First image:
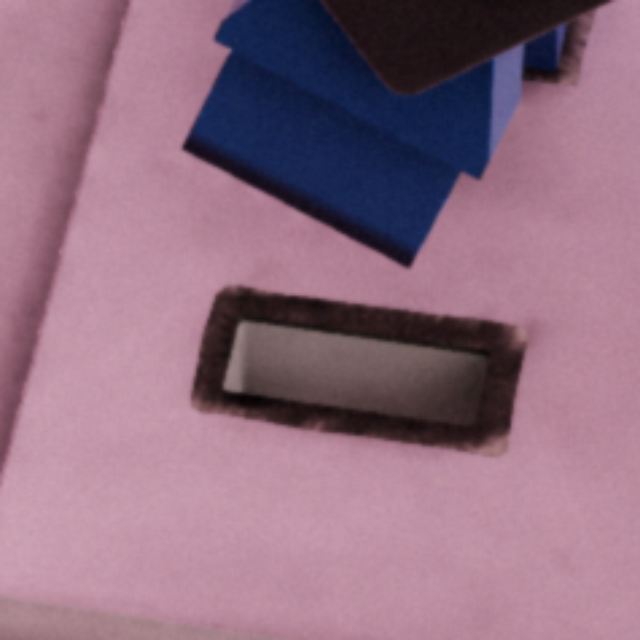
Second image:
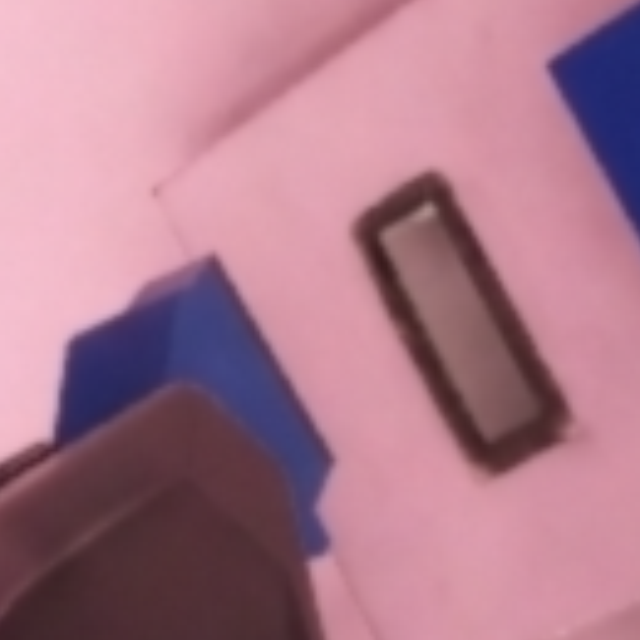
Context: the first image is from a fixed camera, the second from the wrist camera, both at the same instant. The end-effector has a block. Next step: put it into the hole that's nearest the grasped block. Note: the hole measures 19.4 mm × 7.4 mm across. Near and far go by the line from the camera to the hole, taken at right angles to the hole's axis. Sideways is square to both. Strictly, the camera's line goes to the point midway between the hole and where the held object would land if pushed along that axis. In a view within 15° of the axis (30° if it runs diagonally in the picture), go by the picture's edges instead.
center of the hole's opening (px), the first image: (356, 370)
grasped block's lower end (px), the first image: (307, 187)
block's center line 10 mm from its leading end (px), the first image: (361, 83)
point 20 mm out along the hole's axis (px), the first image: (354, 204)
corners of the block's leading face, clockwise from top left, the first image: (206, 105), (432, 224), (409, 269), (181, 149)
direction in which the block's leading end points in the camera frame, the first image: [-0.38, 0.70, 0.60]
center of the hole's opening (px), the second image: (455, 324)
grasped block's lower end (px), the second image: (239, 372)
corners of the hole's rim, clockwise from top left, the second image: (371, 236), (430, 199), (544, 416), (481, 449)
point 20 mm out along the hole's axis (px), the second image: (298, 392)
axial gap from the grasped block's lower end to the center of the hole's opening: 23.2 mm
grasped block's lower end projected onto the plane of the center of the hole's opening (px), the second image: (426, 296)
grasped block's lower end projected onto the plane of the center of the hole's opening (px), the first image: (311, 379)

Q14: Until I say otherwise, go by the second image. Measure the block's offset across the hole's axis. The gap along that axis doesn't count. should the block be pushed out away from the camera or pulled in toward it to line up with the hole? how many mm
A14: pulled in toward the camera, 1.8 mm

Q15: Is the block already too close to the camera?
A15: No

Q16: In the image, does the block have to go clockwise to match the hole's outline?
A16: No.

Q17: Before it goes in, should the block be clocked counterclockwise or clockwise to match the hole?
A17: counterclockwise

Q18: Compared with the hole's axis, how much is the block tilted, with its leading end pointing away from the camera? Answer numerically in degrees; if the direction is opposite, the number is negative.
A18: 21

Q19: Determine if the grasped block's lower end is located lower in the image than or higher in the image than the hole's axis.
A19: higher

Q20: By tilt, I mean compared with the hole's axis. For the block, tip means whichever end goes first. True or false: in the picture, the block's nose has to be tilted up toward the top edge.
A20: False

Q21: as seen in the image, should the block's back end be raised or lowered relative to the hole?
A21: it should be raised.
